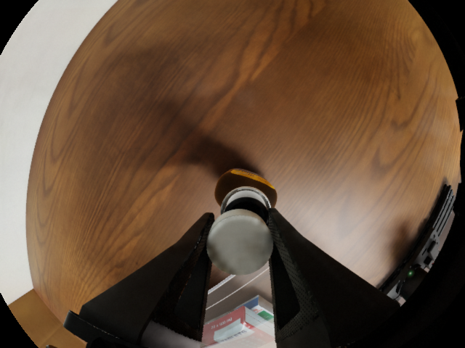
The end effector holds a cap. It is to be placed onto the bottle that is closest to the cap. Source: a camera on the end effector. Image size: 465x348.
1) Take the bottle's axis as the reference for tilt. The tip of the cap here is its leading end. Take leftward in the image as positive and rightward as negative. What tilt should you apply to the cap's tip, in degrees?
-4°

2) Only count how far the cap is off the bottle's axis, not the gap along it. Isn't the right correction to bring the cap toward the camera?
Yes

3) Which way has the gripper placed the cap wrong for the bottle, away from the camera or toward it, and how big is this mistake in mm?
Away from the camera, 8.4 mm.

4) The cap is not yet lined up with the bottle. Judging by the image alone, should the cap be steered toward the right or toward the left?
Toward the right

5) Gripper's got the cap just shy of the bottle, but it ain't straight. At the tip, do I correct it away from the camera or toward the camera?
Toward
